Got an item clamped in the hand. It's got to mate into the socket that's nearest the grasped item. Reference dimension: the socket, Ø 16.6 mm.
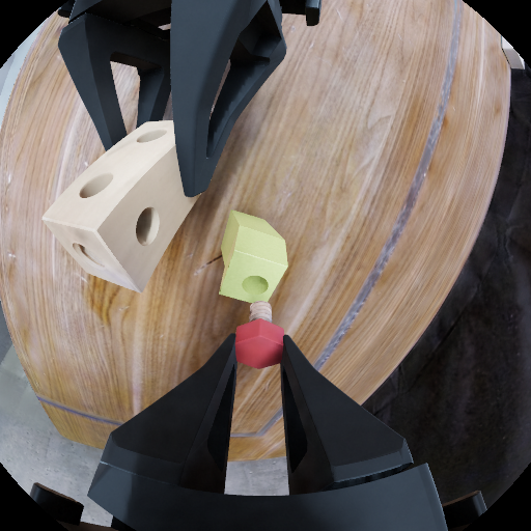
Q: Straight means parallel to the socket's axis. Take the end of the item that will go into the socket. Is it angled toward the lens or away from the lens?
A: Away from the lens
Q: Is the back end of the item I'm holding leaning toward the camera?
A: Yes.
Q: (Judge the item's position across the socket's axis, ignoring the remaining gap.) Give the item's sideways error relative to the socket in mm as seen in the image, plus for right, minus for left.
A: +4 mm
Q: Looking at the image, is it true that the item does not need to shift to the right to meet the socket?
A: Yes
